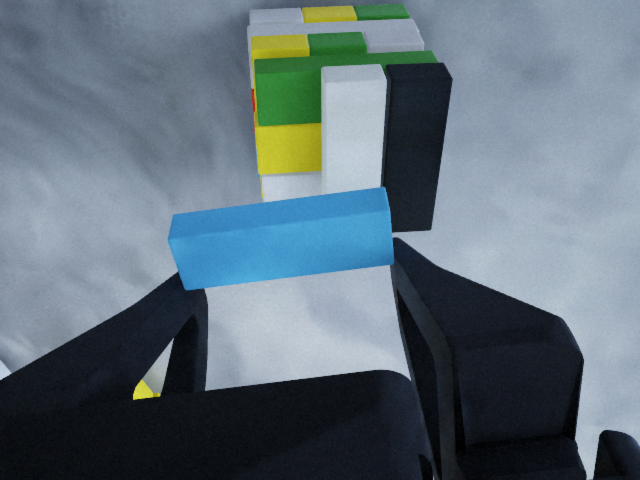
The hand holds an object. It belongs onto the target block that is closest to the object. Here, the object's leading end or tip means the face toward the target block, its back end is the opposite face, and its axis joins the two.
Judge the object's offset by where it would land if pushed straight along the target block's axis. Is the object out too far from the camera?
No
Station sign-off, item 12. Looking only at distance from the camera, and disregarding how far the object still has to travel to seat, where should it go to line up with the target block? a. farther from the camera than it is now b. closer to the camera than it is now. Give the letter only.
a
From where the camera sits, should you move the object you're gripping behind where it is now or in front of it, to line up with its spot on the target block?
Behind
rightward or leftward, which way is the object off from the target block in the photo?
leftward
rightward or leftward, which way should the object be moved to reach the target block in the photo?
rightward
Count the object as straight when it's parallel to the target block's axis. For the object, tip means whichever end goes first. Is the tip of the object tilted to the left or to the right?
The tip is tilted to the right.
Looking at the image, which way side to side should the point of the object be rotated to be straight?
Left
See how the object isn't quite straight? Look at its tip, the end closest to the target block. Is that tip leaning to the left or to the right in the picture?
Right
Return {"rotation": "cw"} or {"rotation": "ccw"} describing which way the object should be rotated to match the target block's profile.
{"rotation": "cw"}
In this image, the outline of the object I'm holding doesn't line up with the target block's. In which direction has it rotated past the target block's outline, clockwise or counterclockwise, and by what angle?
Counterclockwise, 6°.
